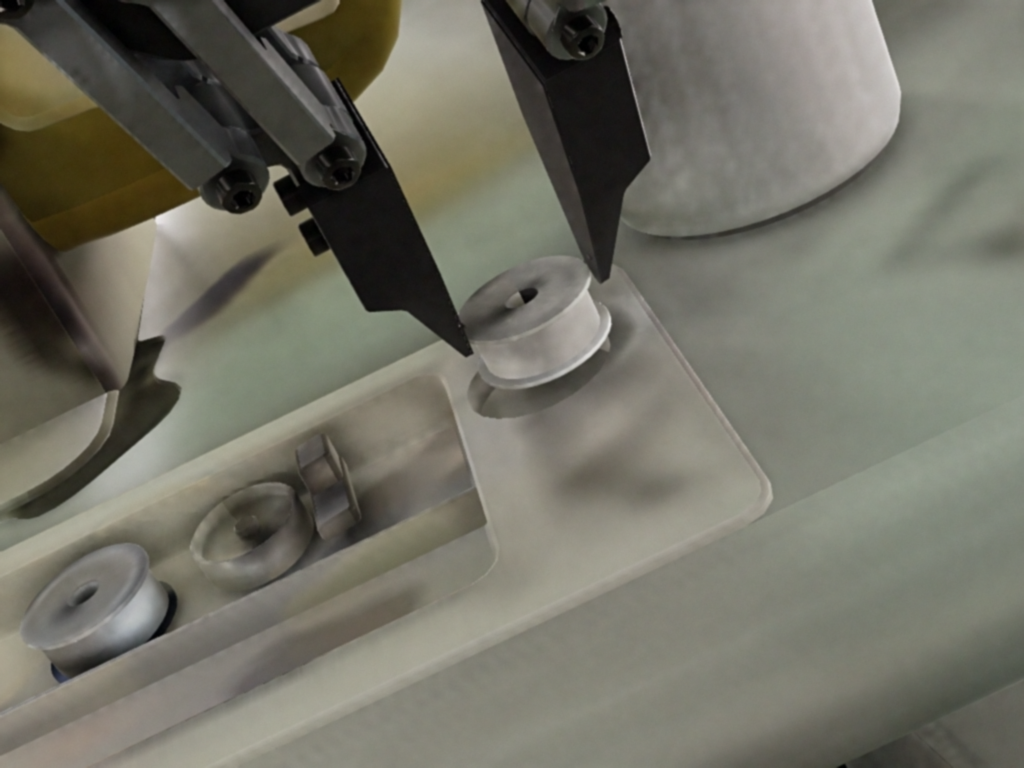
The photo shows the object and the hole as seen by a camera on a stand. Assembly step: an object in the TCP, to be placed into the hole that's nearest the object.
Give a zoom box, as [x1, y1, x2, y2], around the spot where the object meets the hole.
[390, 210, 660, 480]
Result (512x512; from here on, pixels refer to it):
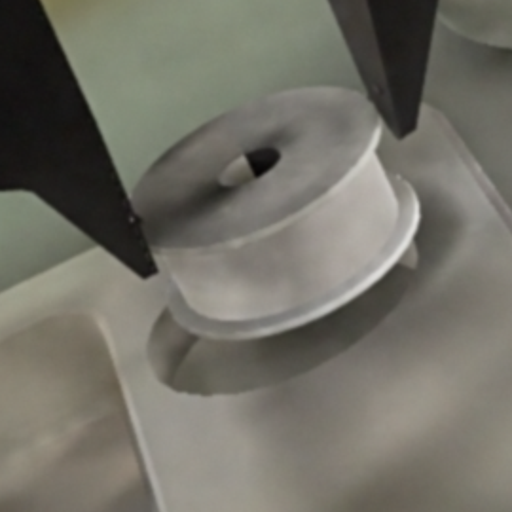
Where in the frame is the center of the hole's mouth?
(279, 302)
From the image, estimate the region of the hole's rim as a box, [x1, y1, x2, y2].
[144, 214, 418, 395]
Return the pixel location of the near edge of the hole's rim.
(311, 370)
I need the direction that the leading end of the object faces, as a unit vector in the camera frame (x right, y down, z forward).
[0.40, 0.78, 0.49]
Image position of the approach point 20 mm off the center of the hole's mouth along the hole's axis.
(194, 126)
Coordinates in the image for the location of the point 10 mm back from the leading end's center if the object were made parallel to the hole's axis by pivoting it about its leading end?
(252, 170)
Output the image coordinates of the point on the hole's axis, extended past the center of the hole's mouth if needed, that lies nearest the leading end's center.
(272, 287)
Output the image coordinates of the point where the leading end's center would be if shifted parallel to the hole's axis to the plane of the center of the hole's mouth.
(301, 271)
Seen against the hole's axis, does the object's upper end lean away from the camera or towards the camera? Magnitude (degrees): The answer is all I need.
0°
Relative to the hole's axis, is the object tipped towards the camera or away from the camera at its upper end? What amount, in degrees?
0°
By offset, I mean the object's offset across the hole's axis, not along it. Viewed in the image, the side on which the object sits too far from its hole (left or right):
Right
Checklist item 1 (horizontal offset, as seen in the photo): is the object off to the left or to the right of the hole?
Right
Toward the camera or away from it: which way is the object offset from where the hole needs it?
Away
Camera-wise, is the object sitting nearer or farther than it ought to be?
farther
